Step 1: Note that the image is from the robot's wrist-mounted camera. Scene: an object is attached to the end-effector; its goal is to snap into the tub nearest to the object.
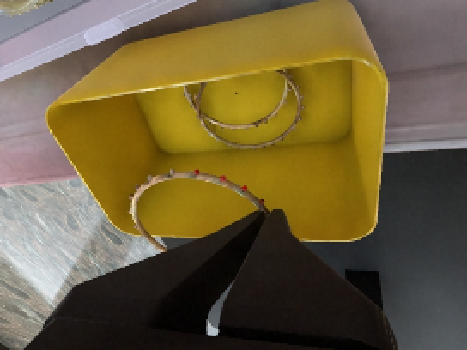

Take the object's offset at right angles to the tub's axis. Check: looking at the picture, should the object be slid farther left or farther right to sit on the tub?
Farther left
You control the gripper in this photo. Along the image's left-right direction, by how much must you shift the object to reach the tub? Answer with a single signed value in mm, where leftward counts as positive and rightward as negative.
+5.0 mm
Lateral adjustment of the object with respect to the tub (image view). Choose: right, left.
Left
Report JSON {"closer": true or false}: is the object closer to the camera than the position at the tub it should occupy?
{"closer": false}
